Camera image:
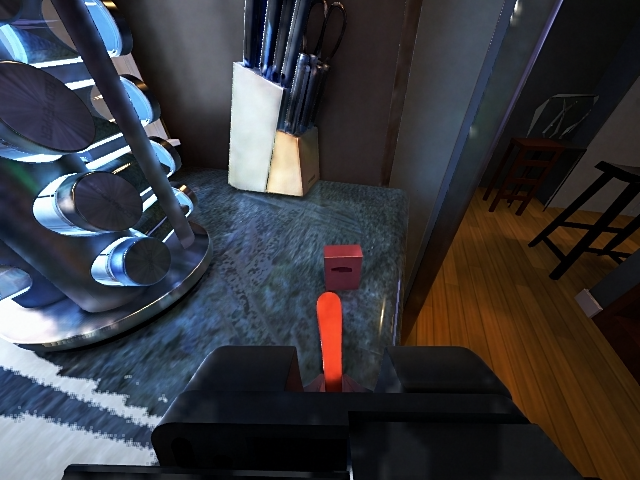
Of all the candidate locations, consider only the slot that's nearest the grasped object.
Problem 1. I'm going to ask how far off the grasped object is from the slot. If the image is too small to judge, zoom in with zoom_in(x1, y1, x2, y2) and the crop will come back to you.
zoom_in(250, 250, 410, 410)
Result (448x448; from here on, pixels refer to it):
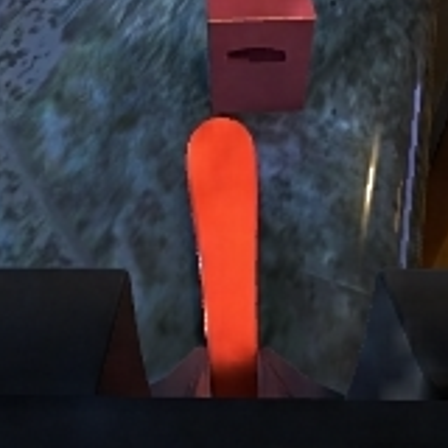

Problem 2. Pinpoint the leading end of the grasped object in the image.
(220, 121)

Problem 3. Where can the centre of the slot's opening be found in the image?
(255, 55)

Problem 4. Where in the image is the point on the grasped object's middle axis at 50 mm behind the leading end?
(230, 271)

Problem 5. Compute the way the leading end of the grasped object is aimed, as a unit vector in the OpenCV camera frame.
[-0.02, -0.62, 0.79]

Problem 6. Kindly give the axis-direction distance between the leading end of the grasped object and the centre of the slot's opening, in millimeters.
27 mm

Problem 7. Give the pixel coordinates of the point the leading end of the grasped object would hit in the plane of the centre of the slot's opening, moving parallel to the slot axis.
(216, 64)

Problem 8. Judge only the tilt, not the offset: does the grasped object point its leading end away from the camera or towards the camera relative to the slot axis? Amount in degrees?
0°

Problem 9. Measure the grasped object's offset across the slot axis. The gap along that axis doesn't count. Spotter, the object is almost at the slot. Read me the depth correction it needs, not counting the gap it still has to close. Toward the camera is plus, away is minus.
+3 mm

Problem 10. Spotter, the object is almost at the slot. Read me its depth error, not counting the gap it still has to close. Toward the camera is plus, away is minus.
-3 mm
